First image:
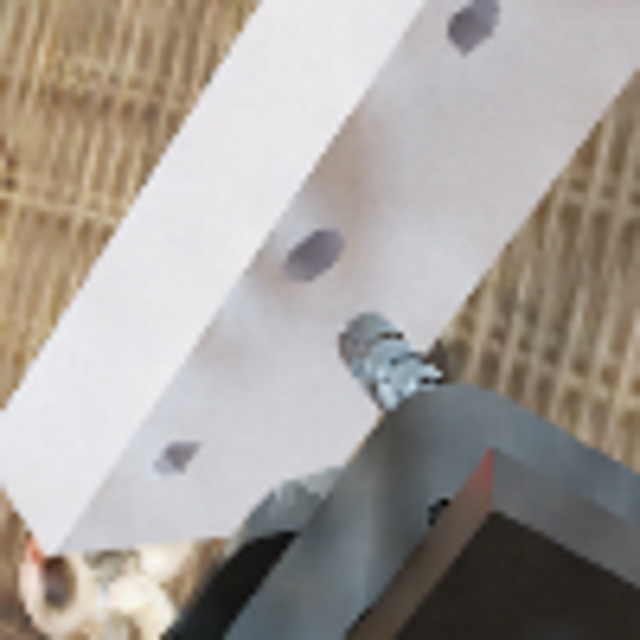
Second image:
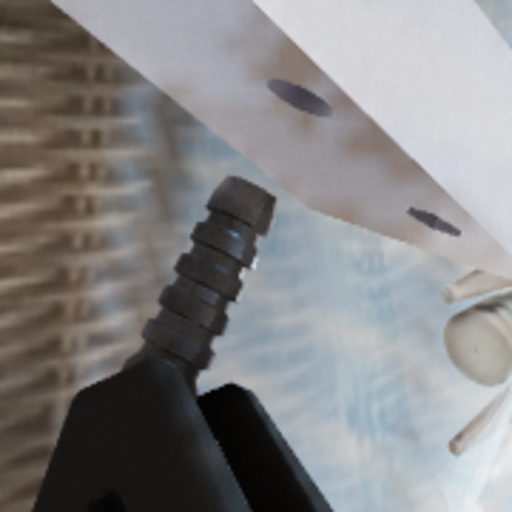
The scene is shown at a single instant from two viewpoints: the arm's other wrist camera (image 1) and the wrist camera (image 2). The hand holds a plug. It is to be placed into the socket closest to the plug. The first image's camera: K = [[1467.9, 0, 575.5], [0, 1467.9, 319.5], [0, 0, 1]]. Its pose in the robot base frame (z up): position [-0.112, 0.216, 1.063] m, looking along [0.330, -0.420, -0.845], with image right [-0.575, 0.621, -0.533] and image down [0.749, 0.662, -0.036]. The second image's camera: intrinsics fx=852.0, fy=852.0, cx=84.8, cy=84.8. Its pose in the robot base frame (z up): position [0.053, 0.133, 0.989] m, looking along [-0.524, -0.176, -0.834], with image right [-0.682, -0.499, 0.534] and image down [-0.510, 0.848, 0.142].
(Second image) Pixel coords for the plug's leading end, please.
(252, 186)

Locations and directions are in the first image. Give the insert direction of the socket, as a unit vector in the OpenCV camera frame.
[-0.62, -0.66, 0.42]

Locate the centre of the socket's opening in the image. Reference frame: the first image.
(314, 256)

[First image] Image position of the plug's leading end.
(357, 330)

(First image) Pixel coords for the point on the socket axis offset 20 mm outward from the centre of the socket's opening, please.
(394, 351)

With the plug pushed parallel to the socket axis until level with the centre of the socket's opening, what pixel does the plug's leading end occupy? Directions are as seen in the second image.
(301, 94)

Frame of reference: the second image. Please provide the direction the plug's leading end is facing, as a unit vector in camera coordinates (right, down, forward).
[0.46, -0.86, 0.21]

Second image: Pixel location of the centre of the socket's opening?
(299, 98)

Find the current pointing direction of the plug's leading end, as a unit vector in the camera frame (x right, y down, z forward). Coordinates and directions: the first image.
[-0.60, -0.65, 0.47]

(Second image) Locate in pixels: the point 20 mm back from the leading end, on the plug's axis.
(186, 326)

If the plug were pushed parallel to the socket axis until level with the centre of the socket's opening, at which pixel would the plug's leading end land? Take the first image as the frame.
(301, 263)

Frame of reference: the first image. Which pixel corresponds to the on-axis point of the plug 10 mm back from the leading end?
(397, 379)

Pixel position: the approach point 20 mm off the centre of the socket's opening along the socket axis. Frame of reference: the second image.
(231, 226)
